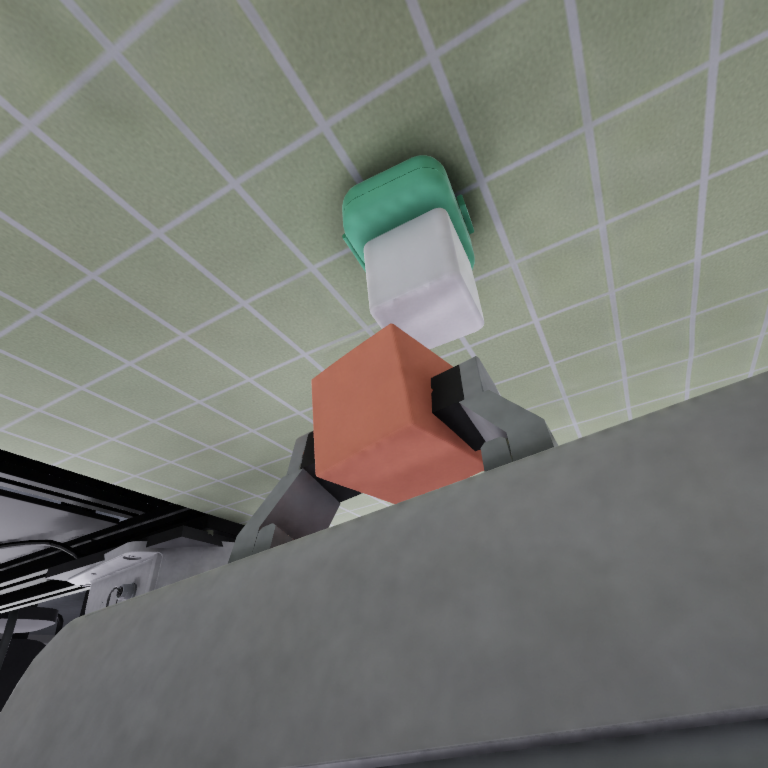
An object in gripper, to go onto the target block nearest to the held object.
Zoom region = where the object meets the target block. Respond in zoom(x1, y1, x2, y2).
zoom(170, 180, 500, 510)
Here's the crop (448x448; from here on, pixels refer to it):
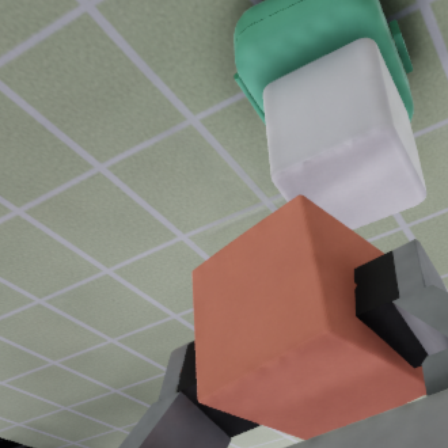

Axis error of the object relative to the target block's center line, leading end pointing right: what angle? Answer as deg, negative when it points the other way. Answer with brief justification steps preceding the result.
Leading end at (296, 266)
30 mm back along its center line: (312, 380)
If it were straight, that would be at (311, 385)
The difference has a component of 2.7 px right
At about 4.88 px/mm, that's 2.7 / 4.88 = 0.6 mm
Its rear end leans asin(0.6 / 30) = 1° that way, so its leading end points left
Answer: -1

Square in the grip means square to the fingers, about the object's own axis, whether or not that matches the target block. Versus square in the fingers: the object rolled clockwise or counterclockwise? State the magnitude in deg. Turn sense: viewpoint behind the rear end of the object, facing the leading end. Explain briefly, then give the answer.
Across its leading end, its midline runs from (245, 301) to (354, 228)
Square in the fingers, that would run from (236, 295) to (362, 236)
So it's rolled about 12° counterclockwise
Answer: Counterclockwise, 12°

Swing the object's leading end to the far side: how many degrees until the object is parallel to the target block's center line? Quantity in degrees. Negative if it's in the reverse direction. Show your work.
If it were straight, the object would be seen about 55° from end-on
It's seen about 51° from end-on
Its rear end leans 55 - 51 = 4° to the near side, so its leading end points to the far side
Answer: -4

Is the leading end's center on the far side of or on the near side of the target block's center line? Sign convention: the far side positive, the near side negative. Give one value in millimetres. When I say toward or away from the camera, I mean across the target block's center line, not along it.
-2.6

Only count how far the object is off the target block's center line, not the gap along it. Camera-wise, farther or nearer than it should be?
Nearer

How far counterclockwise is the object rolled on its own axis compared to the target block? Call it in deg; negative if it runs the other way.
16

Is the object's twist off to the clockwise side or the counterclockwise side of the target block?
counterclockwise

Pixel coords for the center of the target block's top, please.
(350, 190)

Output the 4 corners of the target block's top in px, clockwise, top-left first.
(263, 178), (391, 122), (431, 202), (318, 245)

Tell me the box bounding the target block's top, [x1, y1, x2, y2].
[263, 122, 431, 245]

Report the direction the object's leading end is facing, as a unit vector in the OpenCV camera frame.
[-0.10, -0.78, 0.62]

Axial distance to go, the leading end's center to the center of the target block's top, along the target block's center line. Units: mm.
22.5 mm

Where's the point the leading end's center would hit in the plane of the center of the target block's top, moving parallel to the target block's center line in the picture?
(287, 194)
